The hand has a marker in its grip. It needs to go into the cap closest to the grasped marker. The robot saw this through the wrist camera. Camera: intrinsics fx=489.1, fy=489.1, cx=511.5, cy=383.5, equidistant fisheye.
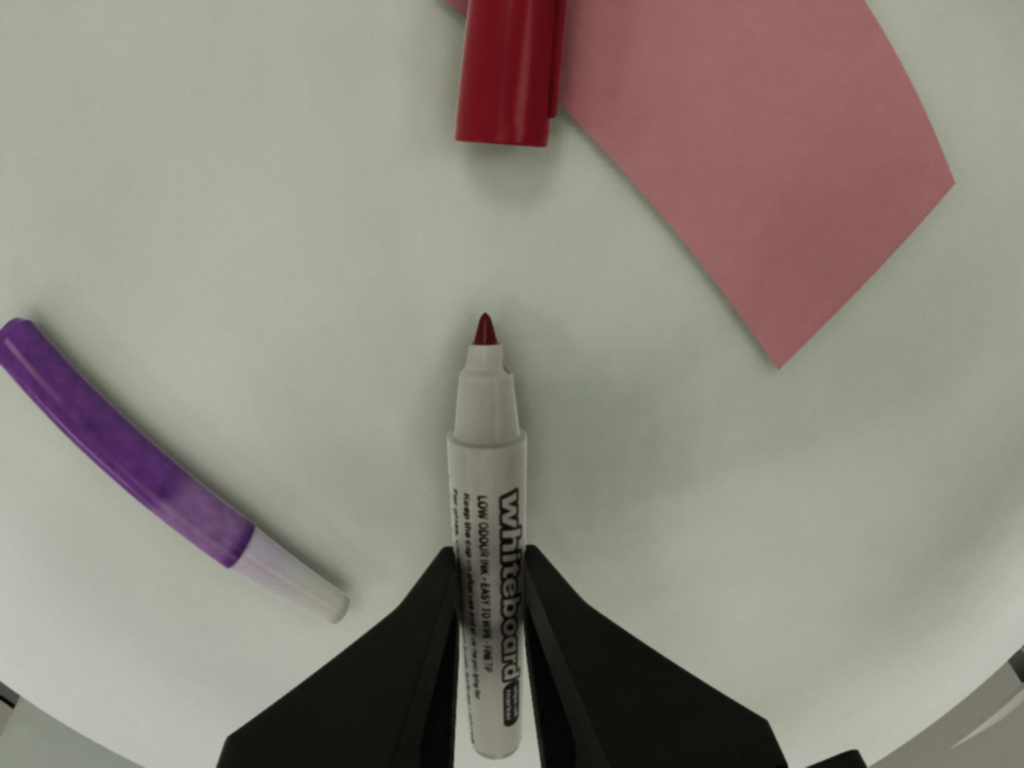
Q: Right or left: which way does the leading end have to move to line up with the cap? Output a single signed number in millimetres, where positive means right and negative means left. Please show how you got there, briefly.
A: Leading end at [485, 311], cap at [501, 144]
Gap along the axis ≈ 32.2 mm
Pushed straight in, it lands at [498, 144]
Its miss has a component of 3.1 px left
Scale that way ≈ 5.86 px/mm
Offset = 3.1 / 5.86 = 0.5 mm
Final answer: 0.5
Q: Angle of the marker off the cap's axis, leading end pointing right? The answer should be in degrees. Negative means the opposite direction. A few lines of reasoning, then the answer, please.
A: Leading end at [485, 311]
50 mm back along its center line: [488, 539]
If it were straight, that would be at [473, 506]
The difference has a component of 16.1 px right
At about 4.27 px/mm, that's 16.1 / 4.27 = 3.8 mm
Its tail end leans asin(3.8 / 50) = 4° that way, so its leading end points left
Final answer: -4
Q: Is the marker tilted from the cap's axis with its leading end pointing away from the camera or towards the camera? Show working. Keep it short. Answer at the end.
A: If it were straight, the marker would be seen about 109° from end-on
It's seen about 94° from end-on
Its tail end leans 109 - 94 = 15° towards the camera, so its leading end points away from the camera
Final answer: Away
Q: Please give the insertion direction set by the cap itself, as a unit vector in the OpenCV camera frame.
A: [0.08, -0.88, -0.46]
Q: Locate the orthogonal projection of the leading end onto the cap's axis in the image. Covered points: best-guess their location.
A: [487, 322]
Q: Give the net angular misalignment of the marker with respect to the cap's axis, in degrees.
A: 16 deg
